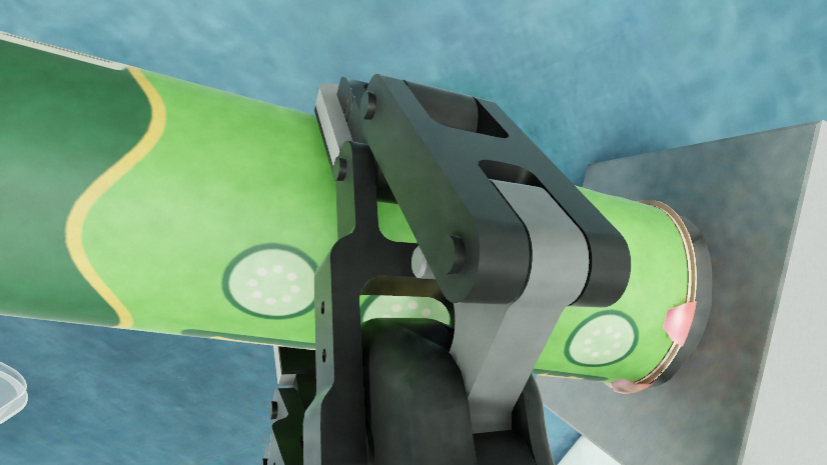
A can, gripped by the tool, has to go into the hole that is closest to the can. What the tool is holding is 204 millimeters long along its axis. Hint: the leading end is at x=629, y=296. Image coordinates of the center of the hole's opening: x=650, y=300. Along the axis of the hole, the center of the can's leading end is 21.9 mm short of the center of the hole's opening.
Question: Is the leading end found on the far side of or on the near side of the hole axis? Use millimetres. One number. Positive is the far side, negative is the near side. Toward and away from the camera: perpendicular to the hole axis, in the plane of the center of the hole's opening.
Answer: -19
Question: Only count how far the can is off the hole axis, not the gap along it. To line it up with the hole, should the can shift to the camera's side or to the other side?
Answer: the other side
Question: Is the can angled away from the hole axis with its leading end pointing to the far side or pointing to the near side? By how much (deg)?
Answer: Far side, 3 deg
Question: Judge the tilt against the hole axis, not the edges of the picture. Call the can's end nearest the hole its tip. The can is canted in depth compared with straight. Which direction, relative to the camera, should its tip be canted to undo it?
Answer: Toward the camera
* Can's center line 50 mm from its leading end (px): x=503, y=272
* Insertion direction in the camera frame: [0.91, 0.23, 0.35]
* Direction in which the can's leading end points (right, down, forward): [0.90, 0.18, 0.40]
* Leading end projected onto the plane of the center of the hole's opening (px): x=678, y=308
